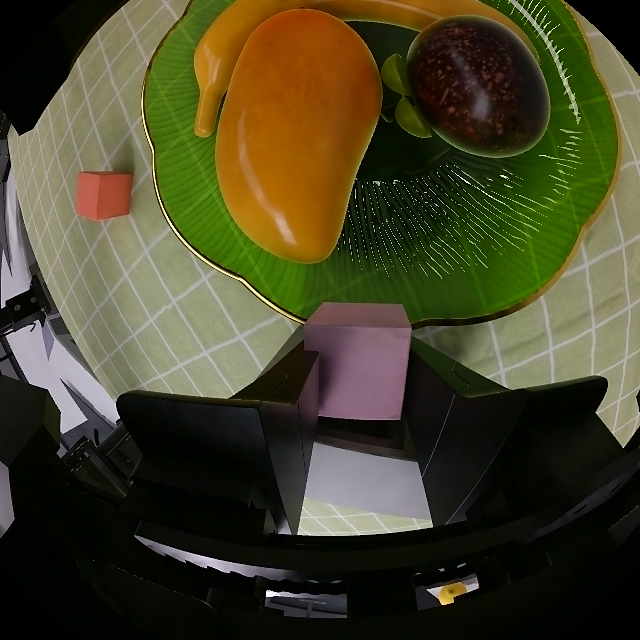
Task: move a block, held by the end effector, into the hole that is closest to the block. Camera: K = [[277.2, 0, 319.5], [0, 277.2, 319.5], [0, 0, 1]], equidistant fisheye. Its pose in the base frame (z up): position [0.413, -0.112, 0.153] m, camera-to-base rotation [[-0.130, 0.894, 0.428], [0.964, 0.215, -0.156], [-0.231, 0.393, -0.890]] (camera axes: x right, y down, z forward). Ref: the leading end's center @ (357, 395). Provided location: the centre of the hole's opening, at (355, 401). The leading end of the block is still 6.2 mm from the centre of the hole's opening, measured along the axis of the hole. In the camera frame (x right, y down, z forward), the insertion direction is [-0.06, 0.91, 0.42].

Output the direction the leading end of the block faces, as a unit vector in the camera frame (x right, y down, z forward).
[0.03, 0.96, 0.26]
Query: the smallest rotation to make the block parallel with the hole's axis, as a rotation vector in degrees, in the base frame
[-1, 8, -7]
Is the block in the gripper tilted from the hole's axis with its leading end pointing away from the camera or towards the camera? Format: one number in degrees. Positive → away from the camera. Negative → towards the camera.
-8
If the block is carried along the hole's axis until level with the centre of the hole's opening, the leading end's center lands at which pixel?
(355, 406)
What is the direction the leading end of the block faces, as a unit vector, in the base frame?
[0.97, 0.19, 0.14]
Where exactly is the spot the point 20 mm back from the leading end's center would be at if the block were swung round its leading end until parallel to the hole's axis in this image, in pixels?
(365, 352)
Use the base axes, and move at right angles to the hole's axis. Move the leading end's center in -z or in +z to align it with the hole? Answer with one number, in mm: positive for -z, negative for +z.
+3.0
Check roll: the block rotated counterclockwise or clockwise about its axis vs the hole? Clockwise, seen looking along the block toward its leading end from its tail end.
Counterclockwise
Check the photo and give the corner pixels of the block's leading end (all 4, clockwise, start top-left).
(325, 373), (397, 377), (400, 422), (306, 415)
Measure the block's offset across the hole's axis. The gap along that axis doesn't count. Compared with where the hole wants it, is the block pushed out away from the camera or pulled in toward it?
Pulled in
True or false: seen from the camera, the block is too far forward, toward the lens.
True
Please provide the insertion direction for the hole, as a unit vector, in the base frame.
[1.00, 0.07, 0.00]
